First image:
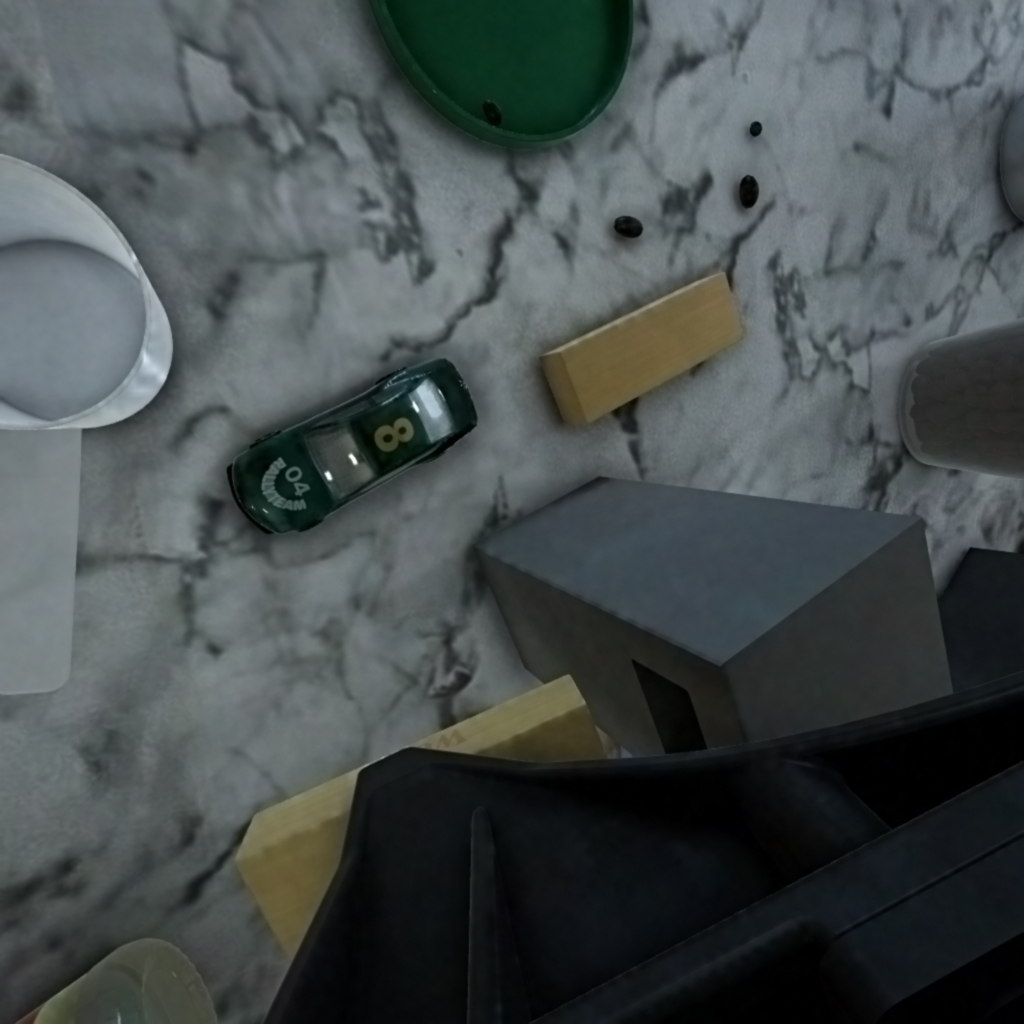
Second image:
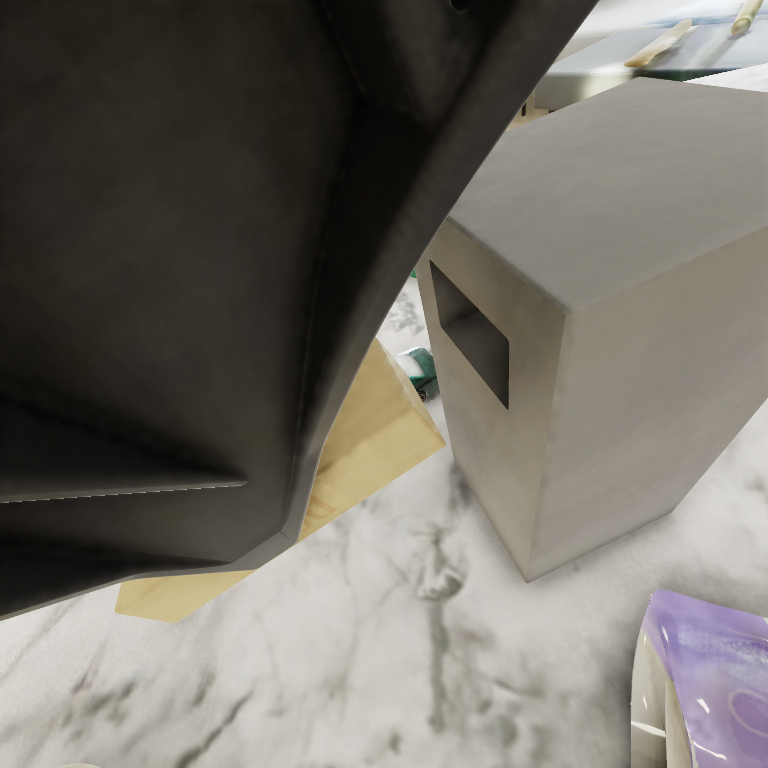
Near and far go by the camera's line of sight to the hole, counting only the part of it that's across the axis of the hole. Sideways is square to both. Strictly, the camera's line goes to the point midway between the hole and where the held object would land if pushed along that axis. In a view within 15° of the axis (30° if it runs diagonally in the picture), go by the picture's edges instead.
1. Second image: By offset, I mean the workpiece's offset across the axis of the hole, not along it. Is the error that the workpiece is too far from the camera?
Yes

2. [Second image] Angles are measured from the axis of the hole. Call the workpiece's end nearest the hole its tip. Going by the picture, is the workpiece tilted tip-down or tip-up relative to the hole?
tip-up

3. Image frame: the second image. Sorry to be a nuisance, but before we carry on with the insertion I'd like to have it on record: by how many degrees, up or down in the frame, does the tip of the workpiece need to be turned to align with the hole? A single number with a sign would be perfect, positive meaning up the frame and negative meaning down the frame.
-11.1°

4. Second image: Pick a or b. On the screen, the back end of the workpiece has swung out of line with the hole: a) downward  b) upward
a

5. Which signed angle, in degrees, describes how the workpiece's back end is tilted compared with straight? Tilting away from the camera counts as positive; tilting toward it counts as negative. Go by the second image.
+12.1°

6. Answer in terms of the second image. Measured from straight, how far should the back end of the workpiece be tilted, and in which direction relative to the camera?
12.1°, toward the camera

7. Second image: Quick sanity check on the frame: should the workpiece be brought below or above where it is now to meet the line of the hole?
Above

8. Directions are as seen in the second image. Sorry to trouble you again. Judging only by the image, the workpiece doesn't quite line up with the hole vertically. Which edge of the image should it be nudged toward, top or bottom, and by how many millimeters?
Top, 5.4 mm

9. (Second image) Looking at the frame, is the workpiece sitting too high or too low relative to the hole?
Too low
